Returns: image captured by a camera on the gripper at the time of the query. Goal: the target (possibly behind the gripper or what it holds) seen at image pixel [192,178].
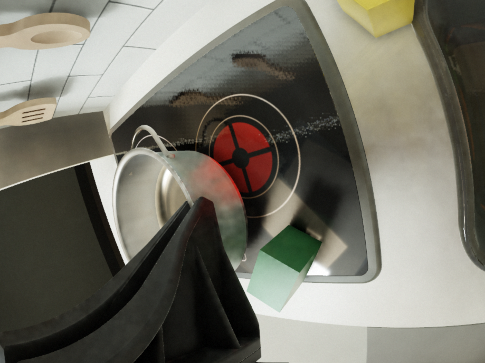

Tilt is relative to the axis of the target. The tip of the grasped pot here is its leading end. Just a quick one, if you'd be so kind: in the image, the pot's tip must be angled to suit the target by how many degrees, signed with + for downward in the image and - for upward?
-5°
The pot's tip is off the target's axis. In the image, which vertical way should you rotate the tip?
Up
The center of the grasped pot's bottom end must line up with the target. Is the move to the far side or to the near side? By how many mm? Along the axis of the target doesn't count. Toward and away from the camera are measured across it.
Far side, 2 mm
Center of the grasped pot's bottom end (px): [199, 215]
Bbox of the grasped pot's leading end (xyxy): [166, 157, 247, 269]
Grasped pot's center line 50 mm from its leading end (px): [149, 232]
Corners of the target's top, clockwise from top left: [110, 134], [290, 0], [369, 276], [152, 263]
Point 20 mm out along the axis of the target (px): [174, 184]
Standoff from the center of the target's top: 9 mm
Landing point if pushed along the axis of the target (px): [207, 212]
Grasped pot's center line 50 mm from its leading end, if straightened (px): [152, 238]
